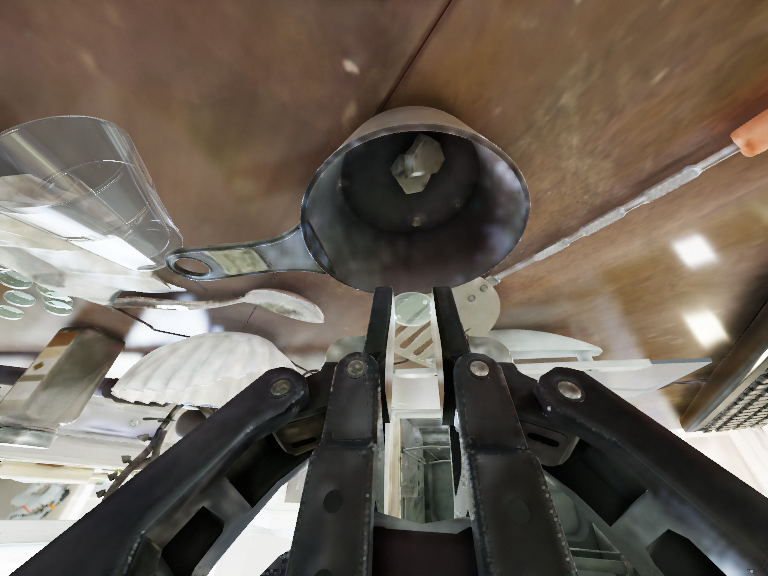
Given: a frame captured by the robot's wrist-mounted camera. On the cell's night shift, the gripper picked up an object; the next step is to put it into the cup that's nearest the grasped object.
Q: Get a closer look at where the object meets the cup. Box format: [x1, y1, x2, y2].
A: [260, 0, 700, 440]
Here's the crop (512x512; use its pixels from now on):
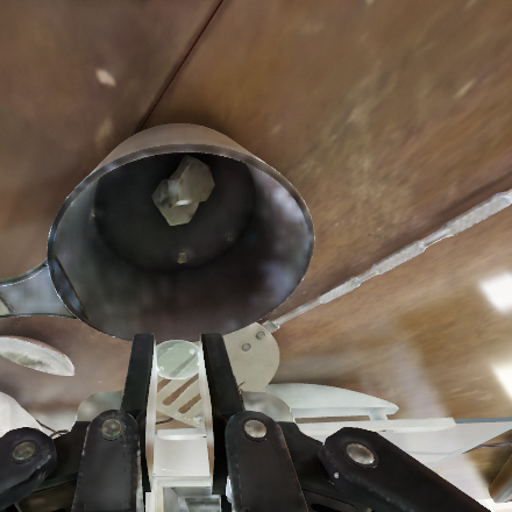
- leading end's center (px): (176, 351)
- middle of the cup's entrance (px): (175, 277)
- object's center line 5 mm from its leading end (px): (176, 363)
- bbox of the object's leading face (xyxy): [150, 336, 202, 364]
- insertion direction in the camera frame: [0.05, -0.80, 0.60]
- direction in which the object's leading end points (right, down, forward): [0.04, -0.81, 0.58]
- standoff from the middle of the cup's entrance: 0.0205 m
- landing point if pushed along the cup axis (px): (175, 307)
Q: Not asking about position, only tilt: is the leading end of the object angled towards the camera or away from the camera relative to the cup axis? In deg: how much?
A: towards, 1 deg
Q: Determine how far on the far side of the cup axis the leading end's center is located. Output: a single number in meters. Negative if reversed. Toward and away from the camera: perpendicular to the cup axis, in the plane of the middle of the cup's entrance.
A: 0.0159
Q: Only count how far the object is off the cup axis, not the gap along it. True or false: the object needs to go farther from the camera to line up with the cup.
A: False
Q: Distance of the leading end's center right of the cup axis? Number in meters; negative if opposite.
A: -0.0001
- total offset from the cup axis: 0.0159 m
